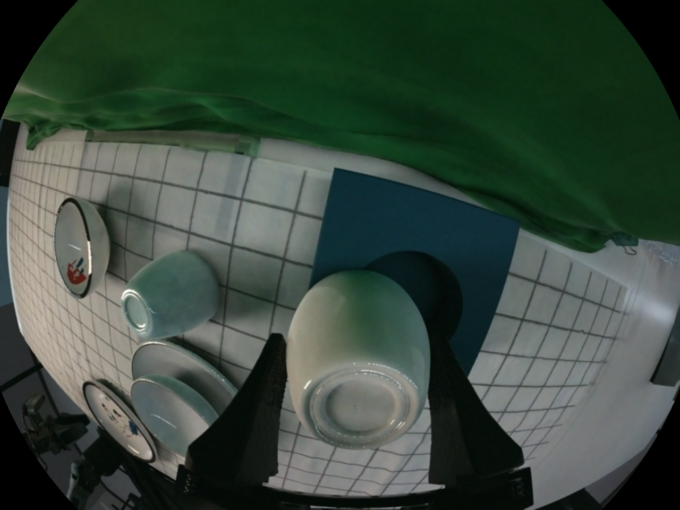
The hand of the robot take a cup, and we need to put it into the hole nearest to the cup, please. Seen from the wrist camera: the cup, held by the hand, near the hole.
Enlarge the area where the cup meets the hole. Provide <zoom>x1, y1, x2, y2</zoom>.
<zoom>210, 110, 530, 430</zoom>
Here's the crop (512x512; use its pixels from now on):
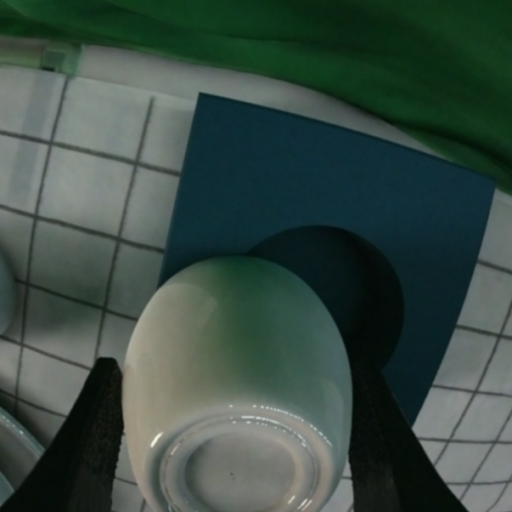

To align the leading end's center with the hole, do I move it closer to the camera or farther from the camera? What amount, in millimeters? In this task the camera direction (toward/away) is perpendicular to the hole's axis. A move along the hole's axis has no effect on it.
Closer, 2 mm

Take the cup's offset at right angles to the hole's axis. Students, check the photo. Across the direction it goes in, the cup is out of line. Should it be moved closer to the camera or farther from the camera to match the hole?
Closer

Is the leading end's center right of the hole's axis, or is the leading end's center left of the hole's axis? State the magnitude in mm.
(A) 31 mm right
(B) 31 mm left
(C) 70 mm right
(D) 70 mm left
B

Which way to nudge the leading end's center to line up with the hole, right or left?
Right

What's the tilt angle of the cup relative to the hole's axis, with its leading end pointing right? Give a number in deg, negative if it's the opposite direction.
-2

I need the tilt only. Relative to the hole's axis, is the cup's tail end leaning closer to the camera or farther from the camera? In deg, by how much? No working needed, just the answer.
Closer, 4°

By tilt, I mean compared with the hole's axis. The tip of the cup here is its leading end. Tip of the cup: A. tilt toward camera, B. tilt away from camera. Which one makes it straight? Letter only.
A

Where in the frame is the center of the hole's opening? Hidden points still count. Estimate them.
(311, 326)

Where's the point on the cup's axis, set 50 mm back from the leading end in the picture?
(236, 422)

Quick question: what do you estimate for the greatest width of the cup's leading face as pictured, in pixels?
196 px

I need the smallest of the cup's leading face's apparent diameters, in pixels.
182 px

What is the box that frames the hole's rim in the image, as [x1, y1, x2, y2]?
[211, 225, 403, 409]

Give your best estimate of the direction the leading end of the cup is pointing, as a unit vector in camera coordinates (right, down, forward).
[0.04, -0.07, 1.00]

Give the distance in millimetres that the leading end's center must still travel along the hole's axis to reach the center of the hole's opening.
3 mm

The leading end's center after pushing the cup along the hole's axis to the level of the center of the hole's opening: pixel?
(233, 351)
